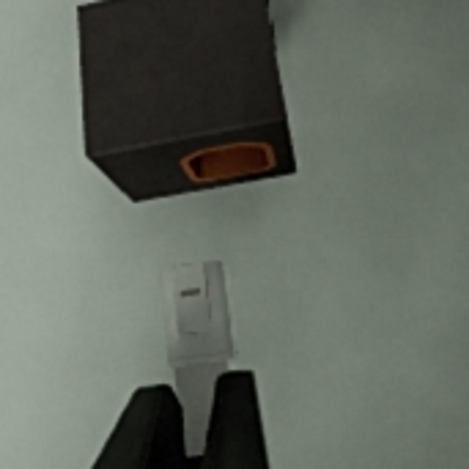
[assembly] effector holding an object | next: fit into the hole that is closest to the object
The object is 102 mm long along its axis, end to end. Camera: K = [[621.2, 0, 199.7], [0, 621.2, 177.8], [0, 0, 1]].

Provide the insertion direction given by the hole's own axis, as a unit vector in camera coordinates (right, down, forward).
[-0.11, -0.93, 0.36]

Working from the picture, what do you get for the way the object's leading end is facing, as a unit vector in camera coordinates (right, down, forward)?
[-0.11, -0.93, 0.34]

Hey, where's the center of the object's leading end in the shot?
(194, 269)

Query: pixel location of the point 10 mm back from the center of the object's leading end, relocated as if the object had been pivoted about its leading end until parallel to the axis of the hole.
(201, 334)

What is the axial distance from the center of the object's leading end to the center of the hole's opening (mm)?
14.3

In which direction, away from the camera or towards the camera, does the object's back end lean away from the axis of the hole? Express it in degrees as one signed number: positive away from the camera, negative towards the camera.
1

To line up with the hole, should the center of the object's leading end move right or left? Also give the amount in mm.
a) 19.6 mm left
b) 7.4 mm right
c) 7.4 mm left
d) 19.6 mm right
b

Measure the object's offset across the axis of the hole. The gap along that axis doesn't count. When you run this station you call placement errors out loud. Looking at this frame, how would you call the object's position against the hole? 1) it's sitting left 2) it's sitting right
1

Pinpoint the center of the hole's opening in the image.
(229, 163)

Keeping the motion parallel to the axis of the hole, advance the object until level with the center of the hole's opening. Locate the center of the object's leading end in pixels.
(184, 183)

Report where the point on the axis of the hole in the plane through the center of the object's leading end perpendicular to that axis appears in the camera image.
(241, 253)

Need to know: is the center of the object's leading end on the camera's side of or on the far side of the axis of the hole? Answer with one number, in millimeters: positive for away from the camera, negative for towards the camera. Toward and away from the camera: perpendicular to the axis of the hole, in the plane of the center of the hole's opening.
5.9

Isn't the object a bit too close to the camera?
No
